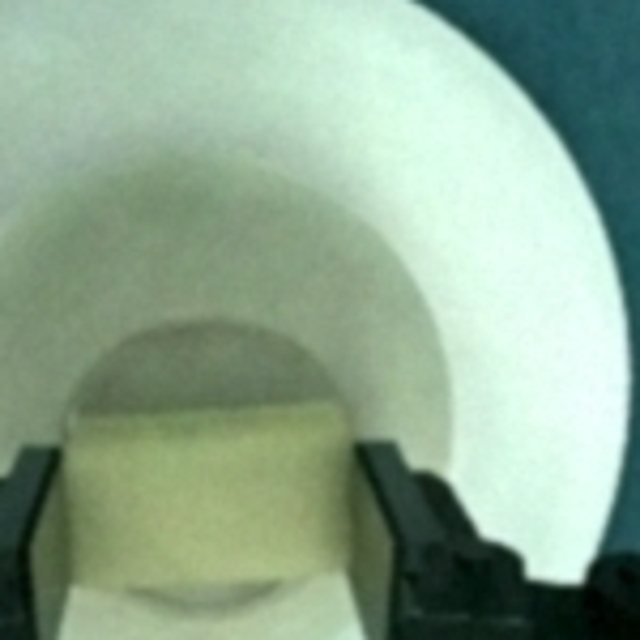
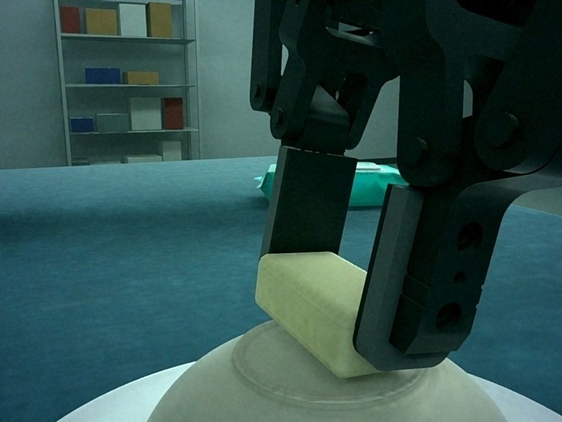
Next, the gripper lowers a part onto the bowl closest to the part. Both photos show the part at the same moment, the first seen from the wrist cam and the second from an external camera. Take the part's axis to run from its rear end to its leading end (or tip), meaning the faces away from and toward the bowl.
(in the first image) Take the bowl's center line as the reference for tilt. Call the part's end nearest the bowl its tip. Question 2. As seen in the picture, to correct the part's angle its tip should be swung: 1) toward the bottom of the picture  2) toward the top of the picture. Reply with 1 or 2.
1
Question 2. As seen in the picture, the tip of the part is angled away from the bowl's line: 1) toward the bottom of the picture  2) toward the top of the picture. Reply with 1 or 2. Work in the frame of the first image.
2
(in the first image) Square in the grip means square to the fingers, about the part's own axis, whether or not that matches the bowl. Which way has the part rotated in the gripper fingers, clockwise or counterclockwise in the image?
Counterclockwise
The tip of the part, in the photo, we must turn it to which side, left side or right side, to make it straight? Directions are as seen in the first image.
left
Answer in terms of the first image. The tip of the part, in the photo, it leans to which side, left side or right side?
right
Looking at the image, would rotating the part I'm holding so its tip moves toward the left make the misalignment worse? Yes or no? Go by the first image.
No
